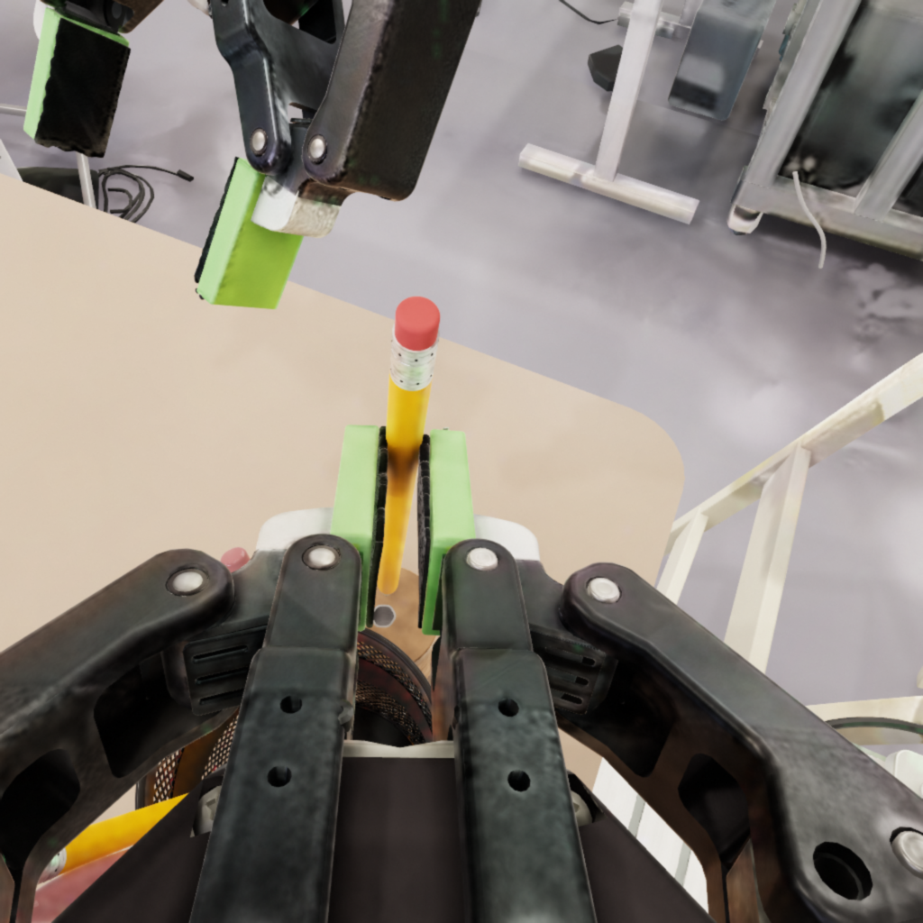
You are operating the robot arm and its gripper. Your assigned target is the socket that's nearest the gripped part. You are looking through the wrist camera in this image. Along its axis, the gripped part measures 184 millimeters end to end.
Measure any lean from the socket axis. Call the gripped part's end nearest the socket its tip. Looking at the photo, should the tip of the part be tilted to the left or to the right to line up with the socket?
To the right.
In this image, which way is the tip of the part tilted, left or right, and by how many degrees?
Left, 2.1 degrees
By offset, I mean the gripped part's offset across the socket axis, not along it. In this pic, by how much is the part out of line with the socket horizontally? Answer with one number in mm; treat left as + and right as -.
-1.7 mm
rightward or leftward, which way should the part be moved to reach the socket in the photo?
leftward
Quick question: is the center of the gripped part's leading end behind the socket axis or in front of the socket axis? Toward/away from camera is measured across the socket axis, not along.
behind
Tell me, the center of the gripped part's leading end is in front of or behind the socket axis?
behind
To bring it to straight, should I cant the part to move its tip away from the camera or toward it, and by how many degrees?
Tip toward the camera, 9.5°
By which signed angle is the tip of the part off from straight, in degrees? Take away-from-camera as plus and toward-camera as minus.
+9.5°
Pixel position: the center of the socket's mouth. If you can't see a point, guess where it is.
(383, 615)
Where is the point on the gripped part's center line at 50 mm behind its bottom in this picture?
(390, 560)
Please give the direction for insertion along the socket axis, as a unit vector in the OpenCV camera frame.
[-0.07, 0.54, 0.84]
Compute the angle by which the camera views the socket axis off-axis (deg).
20.7 deg
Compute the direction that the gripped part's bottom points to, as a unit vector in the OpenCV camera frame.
[-0.12, 0.40, 0.91]
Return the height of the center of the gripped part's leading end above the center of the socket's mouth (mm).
3.0 mm
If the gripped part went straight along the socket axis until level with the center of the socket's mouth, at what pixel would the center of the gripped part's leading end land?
(386, 598)
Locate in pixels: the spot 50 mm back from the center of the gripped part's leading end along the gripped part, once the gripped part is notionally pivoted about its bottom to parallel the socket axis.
(383, 536)
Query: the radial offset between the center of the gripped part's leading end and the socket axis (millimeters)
7.1 mm
